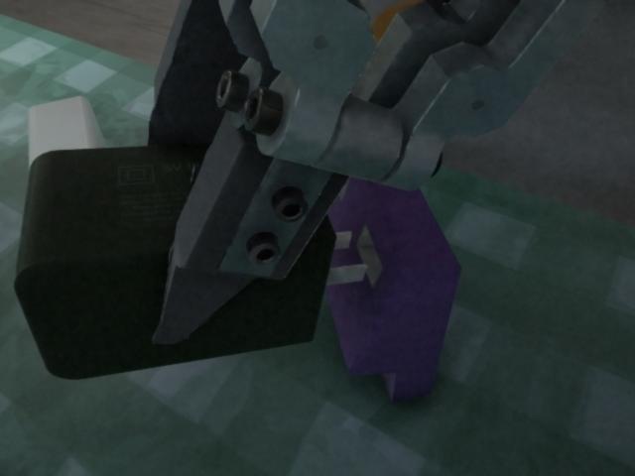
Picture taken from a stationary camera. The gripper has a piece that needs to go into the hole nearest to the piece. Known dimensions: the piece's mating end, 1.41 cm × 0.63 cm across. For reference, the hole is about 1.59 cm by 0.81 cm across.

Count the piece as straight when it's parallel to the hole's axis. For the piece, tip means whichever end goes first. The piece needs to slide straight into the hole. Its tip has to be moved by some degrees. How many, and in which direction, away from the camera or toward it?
2 degrees, away from the camera.
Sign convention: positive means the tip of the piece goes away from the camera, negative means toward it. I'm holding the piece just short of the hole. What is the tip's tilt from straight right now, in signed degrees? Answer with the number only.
-2
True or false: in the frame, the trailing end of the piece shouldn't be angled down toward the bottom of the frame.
True
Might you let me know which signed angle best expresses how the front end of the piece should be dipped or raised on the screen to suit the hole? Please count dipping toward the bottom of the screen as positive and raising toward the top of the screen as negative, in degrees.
+8°
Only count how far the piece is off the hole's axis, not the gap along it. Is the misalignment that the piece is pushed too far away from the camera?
No
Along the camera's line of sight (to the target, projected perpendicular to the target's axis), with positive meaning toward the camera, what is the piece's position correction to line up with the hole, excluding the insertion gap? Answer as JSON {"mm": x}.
{"mm": -1.7}
